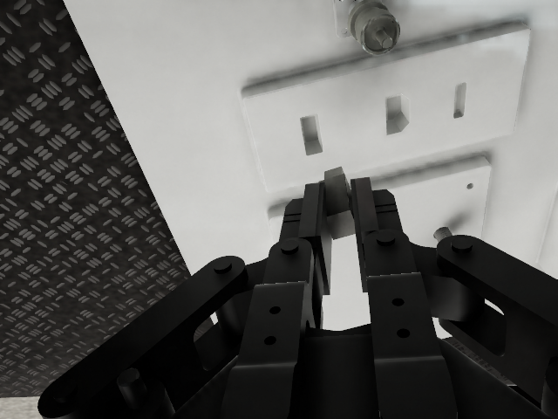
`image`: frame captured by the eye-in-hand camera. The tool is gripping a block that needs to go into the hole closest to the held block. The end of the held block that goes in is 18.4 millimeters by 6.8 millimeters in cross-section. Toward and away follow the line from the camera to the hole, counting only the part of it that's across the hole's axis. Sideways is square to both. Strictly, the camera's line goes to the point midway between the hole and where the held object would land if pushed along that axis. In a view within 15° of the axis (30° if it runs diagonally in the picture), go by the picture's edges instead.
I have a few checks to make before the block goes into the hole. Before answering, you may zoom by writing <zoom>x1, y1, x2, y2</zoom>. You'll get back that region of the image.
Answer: <zoom>250, 40, 460, 250</zoom>
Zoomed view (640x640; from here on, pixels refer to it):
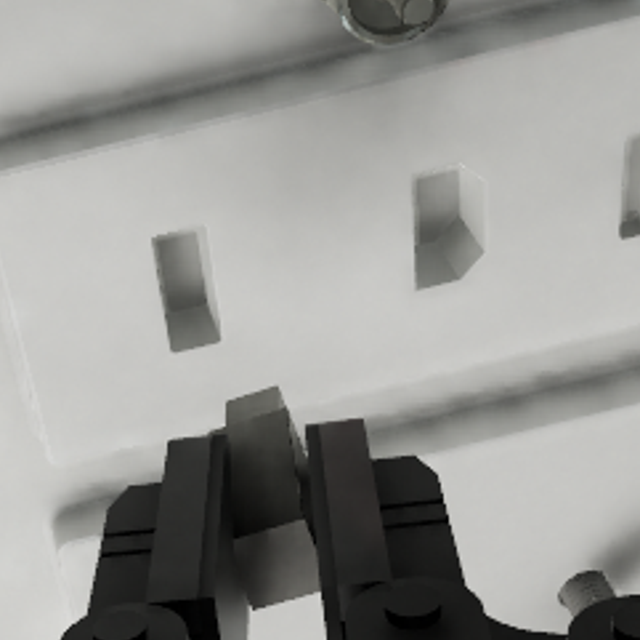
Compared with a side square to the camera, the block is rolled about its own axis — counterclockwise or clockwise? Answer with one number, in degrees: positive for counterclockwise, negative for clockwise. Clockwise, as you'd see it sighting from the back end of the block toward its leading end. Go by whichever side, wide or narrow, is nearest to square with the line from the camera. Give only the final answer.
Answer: 18
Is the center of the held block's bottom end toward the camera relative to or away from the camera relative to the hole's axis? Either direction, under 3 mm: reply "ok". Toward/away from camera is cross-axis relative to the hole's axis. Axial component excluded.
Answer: Away
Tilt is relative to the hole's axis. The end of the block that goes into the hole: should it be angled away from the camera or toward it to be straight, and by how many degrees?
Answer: Toward the camera, 14°
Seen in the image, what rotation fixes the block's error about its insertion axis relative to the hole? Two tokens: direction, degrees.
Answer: clockwise 12
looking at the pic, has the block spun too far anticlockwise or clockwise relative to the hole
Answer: anticlockwise
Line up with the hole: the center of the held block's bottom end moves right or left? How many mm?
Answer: Left, 2.8 mm
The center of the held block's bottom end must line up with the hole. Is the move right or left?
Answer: Left
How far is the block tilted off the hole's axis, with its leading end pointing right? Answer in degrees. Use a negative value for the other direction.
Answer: 10
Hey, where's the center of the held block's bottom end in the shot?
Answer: [276, 455]
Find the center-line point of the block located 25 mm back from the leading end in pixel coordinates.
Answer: [277, 563]
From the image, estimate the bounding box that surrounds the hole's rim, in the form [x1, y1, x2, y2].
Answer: [151, 224, 223, 354]
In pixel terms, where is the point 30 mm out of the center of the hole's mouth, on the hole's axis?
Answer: [238, 421]
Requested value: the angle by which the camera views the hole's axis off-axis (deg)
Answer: 35 degrees
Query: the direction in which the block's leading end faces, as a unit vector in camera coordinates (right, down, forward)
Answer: [0.10, -0.52, 0.85]
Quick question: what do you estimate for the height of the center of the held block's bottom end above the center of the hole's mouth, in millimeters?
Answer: 30.6 mm
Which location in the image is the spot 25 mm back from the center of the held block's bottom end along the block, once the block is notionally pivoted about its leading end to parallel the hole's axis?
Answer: [331, 591]
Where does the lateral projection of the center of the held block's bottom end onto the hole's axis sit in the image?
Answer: [239, 424]
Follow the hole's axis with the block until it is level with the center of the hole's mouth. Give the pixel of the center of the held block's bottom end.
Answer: [221, 321]
